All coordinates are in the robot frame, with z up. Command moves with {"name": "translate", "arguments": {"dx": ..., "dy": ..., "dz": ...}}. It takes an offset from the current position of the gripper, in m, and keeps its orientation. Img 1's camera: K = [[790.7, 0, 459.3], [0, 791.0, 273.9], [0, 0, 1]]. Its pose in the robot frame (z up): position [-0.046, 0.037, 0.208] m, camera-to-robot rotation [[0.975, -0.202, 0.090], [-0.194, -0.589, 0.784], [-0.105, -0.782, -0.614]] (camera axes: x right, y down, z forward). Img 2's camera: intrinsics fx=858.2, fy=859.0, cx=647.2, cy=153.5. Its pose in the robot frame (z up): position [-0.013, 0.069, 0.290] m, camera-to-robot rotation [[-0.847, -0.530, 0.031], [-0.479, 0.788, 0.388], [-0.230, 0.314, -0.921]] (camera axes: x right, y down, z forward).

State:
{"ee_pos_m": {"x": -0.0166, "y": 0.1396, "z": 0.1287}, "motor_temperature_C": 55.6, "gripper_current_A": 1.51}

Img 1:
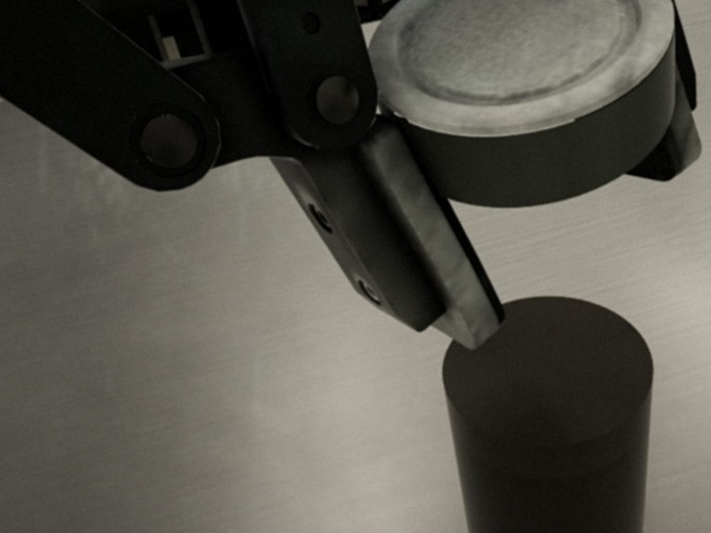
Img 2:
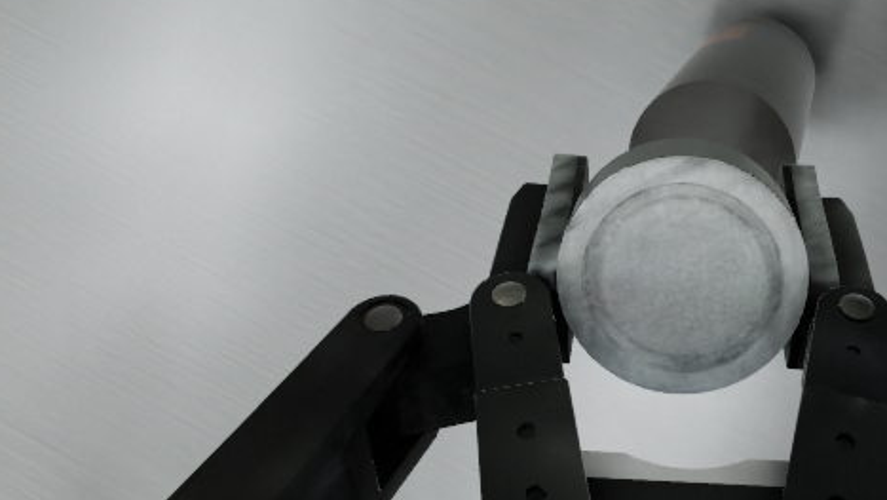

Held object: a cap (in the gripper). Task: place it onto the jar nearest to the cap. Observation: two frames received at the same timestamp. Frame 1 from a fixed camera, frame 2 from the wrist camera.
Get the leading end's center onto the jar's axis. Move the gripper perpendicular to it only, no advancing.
{"name": "translate", "arguments": {"dx": 0.0018, "dy": 0.0052, "dz": 0.0000}}
